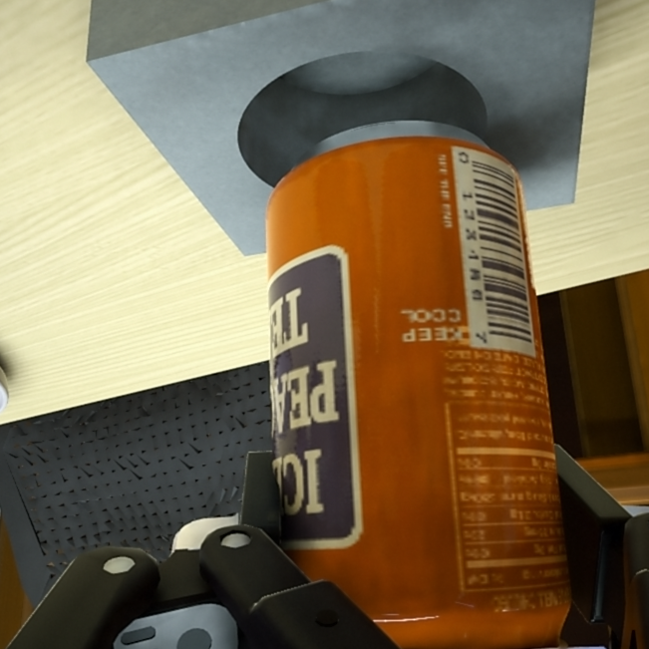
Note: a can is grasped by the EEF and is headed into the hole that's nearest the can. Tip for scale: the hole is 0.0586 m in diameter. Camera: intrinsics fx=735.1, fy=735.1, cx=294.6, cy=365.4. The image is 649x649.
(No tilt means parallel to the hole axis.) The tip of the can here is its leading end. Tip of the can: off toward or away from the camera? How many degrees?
Toward, 5°

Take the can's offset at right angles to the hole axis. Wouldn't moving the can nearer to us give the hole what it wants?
No

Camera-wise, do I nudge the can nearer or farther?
farther

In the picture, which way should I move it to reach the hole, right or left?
left
